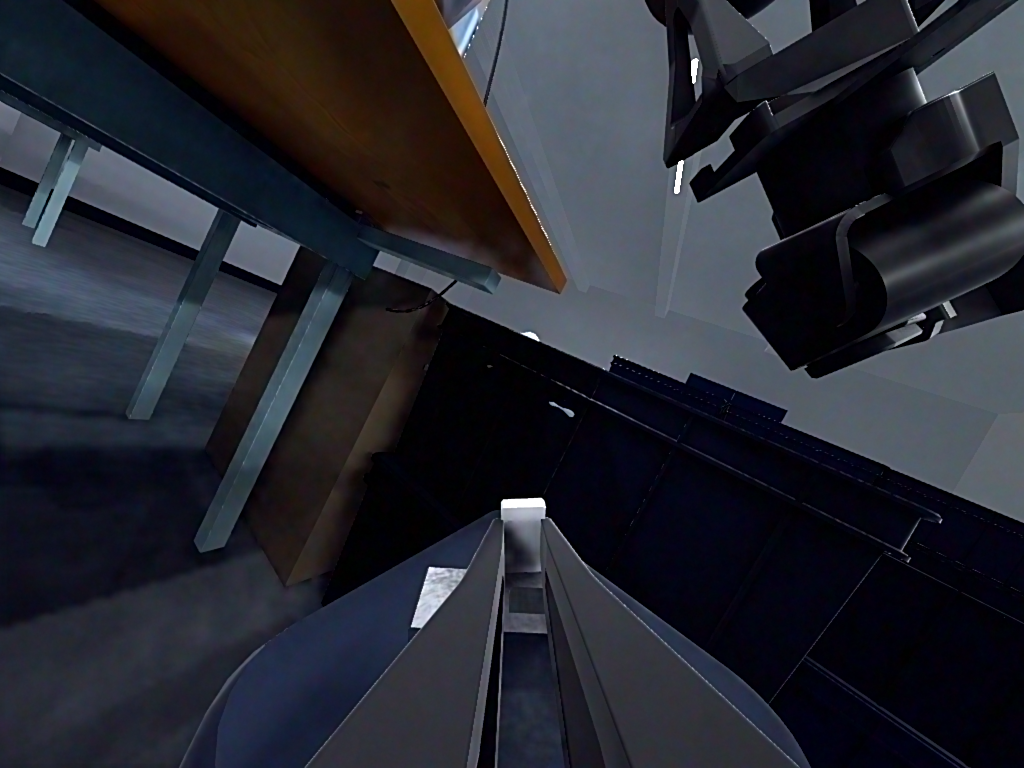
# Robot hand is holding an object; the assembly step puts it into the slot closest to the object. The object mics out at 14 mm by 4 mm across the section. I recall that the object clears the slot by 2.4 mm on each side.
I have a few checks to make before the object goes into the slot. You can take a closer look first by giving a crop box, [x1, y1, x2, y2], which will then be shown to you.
[410, 450, 620, 660]
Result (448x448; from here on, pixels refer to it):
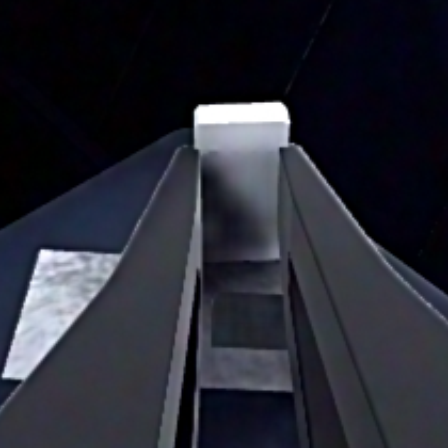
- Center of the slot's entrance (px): (273, 320)
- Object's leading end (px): (241, 249)
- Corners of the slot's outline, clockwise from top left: (211, 290), (330, 297), (342, 353), (211, 346)
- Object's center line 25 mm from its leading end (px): (240, 127)
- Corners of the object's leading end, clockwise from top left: (198, 240), (282, 236), (285, 258), (198, 262)
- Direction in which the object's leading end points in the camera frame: [0.02, 0.94, 0.34]
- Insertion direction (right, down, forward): [-0.08, 0.97, 0.25]
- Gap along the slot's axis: 2.6 mm
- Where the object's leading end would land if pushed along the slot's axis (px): (240, 261)

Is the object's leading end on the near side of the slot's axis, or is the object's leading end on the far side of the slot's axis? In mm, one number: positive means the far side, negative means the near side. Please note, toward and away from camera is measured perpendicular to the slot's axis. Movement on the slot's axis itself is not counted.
9.1

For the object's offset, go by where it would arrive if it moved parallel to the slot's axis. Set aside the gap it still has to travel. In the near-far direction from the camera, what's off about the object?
It's too far from the camera.

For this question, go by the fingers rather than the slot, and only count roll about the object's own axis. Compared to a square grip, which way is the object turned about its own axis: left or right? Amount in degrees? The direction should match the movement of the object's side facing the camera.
Right, 1°

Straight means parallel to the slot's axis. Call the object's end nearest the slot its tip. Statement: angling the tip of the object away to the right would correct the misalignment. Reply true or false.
false

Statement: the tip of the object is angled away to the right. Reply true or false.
true

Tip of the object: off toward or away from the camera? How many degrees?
Away, 6°

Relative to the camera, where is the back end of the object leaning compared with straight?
Toward the camera

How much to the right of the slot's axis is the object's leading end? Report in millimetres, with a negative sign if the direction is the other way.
-6.3
